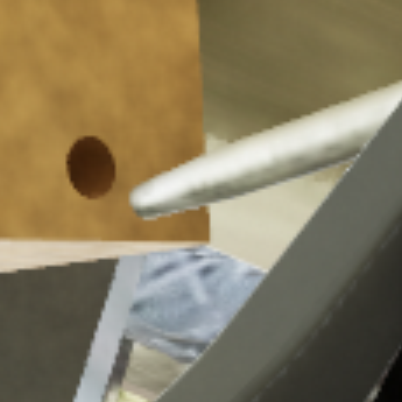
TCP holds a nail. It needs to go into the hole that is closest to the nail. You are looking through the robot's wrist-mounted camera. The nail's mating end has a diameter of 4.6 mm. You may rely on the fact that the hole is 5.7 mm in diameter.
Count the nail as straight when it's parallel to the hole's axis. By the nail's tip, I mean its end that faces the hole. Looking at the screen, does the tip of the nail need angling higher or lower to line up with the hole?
Higher

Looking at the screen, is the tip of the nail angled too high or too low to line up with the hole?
Too low

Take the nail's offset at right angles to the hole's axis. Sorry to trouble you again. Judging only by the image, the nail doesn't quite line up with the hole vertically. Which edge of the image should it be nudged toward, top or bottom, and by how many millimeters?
Top, 3.9 mm

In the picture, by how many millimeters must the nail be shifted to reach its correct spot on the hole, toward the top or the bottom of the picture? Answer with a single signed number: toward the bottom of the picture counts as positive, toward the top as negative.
-3.9 mm

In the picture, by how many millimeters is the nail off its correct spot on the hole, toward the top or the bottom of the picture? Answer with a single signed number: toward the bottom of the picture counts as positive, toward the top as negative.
+3.9 mm

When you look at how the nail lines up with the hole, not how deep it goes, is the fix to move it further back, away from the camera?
No

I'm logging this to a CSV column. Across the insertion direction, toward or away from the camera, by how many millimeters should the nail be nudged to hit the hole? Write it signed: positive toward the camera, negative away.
3.9
